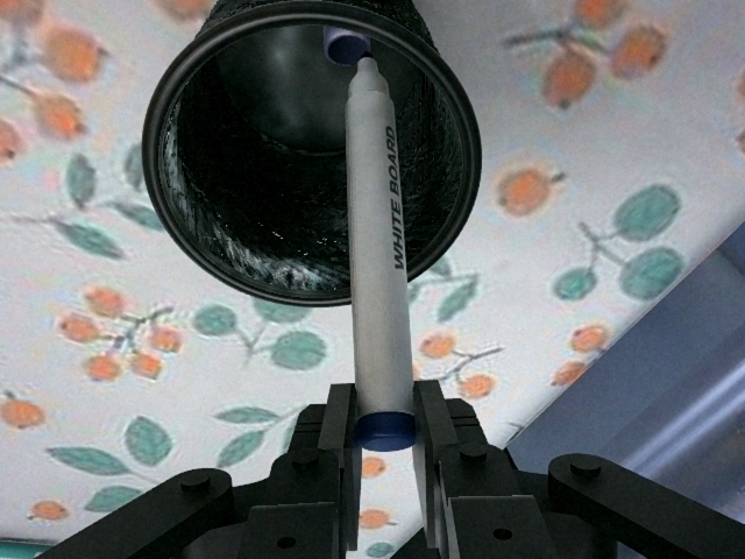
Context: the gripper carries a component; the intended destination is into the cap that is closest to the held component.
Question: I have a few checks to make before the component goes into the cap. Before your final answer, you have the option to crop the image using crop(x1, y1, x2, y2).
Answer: crop(260, 0, 430, 170)
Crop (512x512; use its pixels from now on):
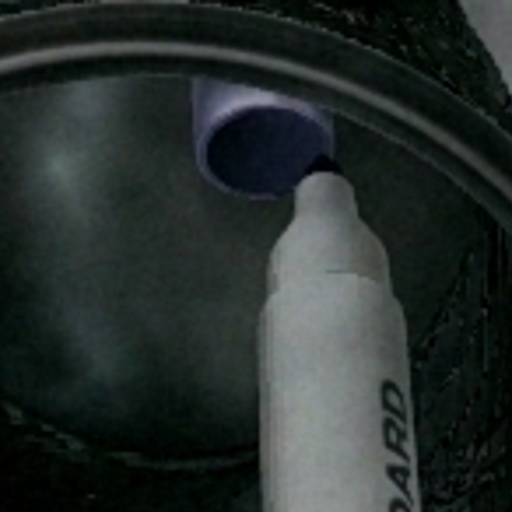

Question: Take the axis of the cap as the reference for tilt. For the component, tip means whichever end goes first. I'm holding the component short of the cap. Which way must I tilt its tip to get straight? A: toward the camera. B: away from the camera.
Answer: A

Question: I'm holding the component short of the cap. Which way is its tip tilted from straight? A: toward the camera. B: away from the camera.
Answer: B

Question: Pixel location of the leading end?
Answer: x=322, y=159

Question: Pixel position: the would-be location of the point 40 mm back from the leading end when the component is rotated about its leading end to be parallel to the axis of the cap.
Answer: x=347, y=472

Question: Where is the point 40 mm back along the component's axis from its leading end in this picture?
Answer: x=336, y=427

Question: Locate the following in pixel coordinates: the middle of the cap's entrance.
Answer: x=265, y=154

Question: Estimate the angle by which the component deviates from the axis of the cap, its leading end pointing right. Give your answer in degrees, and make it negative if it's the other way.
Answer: 1.2

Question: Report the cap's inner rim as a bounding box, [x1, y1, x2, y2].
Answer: [205, 112, 324, 193]

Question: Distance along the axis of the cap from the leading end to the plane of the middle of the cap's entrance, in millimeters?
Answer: 3.8 mm

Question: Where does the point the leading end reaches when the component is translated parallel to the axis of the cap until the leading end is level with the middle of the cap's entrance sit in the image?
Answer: x=320, y=131

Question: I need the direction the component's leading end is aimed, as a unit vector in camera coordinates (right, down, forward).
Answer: [-0.04, -0.86, 0.51]

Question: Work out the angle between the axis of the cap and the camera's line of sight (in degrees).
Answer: 50.0°

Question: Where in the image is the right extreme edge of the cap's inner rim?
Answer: x=325, y=149

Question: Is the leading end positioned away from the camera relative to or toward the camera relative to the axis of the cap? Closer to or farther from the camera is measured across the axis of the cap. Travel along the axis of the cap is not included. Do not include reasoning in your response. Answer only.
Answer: toward

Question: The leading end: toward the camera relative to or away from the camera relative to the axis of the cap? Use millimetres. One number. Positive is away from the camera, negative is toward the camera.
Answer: -2.9

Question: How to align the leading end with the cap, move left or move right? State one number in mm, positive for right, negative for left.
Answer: -6.3

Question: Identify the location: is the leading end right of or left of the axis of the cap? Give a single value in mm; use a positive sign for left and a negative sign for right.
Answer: -6.3
